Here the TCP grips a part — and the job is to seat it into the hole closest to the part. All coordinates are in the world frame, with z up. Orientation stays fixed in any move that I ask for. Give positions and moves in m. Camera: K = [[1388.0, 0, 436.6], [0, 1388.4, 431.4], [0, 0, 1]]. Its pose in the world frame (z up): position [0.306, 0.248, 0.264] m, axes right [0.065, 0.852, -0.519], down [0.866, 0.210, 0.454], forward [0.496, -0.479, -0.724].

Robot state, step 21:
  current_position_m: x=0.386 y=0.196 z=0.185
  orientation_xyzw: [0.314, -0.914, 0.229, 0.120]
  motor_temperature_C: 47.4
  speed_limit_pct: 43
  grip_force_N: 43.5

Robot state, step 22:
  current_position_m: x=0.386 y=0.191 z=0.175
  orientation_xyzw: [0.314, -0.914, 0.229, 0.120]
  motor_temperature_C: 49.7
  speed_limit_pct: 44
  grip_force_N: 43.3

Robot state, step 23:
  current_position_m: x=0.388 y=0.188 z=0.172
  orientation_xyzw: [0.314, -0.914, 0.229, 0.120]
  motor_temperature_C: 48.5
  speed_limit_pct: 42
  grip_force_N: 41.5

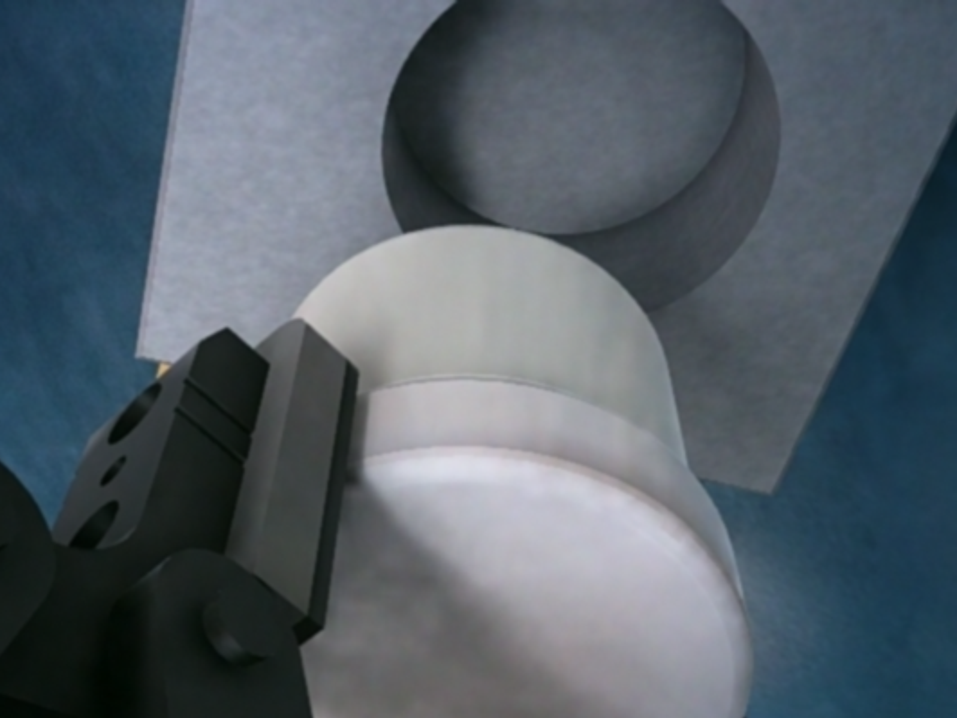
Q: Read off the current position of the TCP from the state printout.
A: x=0.388 y=0.188 z=0.172
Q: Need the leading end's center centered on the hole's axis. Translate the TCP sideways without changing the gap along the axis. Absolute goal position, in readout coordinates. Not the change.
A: x=0.373 y=0.202 z=0.166
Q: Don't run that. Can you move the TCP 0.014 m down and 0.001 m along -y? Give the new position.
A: x=0.388 y=0.187 z=0.158
